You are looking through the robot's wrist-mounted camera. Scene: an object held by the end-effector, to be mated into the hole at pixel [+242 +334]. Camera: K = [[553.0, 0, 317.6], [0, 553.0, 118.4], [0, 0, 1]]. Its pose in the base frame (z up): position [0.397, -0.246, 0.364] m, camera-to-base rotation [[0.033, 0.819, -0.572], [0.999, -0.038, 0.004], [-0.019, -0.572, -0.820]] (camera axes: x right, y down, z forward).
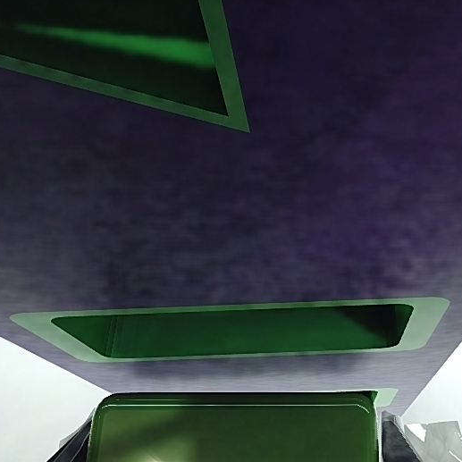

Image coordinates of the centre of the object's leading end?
(242, 392)
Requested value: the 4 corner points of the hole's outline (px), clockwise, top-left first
(43, 317), (416, 303), (397, 347), (107, 359)
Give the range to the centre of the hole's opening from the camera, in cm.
8.5 cm
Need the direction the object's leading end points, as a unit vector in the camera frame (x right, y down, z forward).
[0.00, -0.90, 0.44]
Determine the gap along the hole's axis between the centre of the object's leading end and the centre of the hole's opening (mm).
3.8 mm
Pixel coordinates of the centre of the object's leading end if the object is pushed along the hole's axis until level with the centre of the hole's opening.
(243, 368)
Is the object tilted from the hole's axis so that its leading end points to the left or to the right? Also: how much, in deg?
right, 1 deg
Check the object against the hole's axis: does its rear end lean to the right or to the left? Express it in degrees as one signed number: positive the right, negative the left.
-1
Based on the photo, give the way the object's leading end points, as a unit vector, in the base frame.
[-0.99, 0.04, 0.15]
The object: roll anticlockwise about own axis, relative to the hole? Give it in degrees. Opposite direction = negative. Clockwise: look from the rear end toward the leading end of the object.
-3
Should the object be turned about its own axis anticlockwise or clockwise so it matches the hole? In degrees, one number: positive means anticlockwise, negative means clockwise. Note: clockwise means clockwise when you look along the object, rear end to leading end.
3
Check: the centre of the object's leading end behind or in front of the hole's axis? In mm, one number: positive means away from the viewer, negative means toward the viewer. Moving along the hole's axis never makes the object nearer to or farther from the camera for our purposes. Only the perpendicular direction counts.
23.7
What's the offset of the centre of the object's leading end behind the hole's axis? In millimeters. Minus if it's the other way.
23.7
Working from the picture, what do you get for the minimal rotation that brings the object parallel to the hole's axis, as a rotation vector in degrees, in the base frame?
[0, -9, 2]
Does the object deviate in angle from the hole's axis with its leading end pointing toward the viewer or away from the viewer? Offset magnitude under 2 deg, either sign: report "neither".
toward
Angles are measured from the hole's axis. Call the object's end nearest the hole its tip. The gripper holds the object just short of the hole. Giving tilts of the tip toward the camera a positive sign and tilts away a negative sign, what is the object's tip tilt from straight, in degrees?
+9°
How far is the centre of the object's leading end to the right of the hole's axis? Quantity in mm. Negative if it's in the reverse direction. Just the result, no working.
0.3
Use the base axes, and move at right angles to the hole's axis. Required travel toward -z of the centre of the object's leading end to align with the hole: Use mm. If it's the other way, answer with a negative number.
-23.5
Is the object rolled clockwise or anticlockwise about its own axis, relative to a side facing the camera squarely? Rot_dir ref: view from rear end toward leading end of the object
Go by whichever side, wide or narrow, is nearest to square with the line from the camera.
anticlockwise
